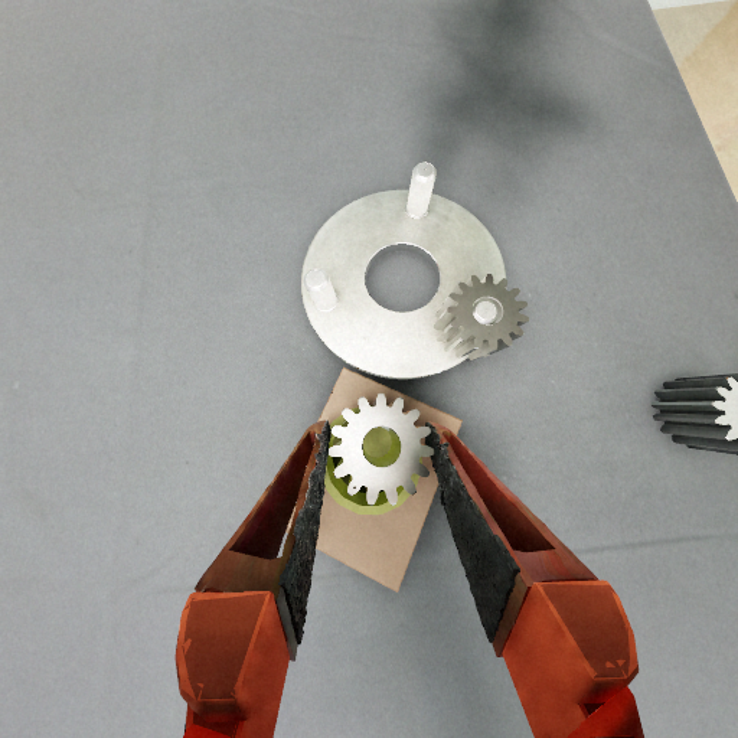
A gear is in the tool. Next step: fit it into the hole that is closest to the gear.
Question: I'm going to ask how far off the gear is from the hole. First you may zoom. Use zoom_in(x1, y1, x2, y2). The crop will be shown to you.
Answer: zoom_in(250, 300, 500, 550)
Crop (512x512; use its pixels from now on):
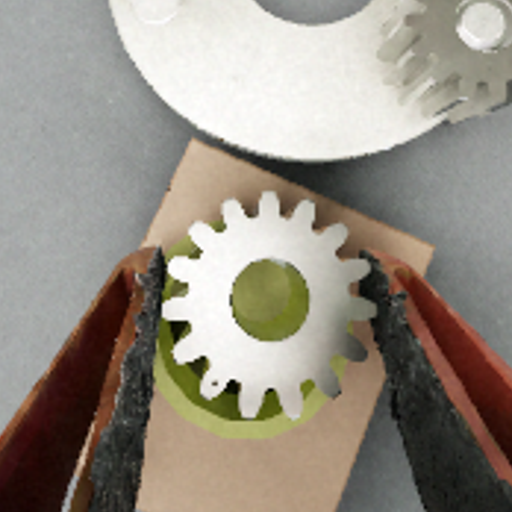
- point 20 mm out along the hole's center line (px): (243, 347)
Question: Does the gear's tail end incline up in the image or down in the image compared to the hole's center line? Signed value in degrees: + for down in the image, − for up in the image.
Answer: -6
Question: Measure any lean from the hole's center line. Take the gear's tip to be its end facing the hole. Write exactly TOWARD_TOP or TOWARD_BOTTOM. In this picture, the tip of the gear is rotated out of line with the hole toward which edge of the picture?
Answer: TOWARD_BOTTOM
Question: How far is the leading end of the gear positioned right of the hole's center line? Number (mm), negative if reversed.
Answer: 3.7
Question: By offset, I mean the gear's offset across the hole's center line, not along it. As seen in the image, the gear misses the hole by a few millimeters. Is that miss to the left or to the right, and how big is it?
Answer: To the right, 3.7 mm
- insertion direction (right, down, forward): [0.03, 0.16, 0.99]
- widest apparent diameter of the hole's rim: 190 px
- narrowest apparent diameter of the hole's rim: 179 px
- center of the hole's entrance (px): (245, 323)
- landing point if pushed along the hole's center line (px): (260, 287)
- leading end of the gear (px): (260, 289)
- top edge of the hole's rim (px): (245, 230)
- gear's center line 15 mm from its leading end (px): (265, 294)
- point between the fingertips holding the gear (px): (263, 271)
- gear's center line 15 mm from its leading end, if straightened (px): (260, 301)
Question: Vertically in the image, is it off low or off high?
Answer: High
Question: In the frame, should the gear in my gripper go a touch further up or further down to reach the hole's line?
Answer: down
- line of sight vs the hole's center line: 14°
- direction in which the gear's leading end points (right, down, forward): [-0.04, 0.26, 0.97]
